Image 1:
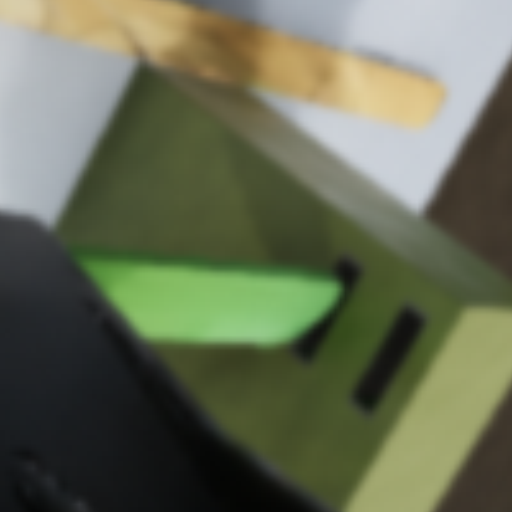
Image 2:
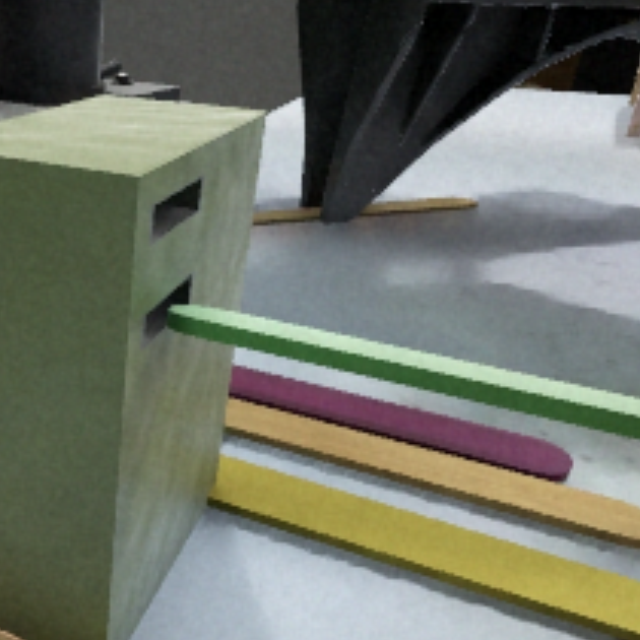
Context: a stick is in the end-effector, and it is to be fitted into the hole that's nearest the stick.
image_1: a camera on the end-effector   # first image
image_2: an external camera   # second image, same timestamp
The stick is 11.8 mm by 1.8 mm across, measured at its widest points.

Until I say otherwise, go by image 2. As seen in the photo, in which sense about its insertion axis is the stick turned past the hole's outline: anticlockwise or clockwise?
clockwise
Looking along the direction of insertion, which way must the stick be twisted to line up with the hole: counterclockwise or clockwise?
counterclockwise
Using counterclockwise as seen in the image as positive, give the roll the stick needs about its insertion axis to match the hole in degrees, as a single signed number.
16
